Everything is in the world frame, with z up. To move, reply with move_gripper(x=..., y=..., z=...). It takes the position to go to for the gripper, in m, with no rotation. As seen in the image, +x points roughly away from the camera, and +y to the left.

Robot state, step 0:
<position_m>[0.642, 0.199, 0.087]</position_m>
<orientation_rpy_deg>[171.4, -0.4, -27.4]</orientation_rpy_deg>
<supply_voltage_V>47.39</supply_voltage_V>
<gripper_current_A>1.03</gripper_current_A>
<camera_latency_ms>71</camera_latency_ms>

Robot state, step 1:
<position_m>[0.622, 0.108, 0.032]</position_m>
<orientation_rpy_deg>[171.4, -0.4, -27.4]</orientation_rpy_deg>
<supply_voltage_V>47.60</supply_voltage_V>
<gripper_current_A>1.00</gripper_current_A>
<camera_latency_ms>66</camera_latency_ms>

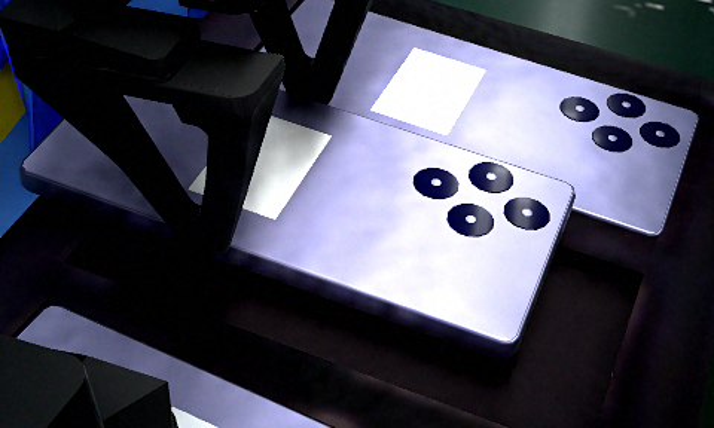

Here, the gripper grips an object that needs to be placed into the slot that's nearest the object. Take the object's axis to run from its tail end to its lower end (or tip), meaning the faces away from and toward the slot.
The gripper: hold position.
move_gripper(x=0.622, y=0.108, z=0.032)
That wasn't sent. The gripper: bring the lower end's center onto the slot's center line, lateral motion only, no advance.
move_gripper(x=0.595, y=0.092, z=0.032)
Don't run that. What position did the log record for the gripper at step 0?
[0.642, 0.199, 0.087]
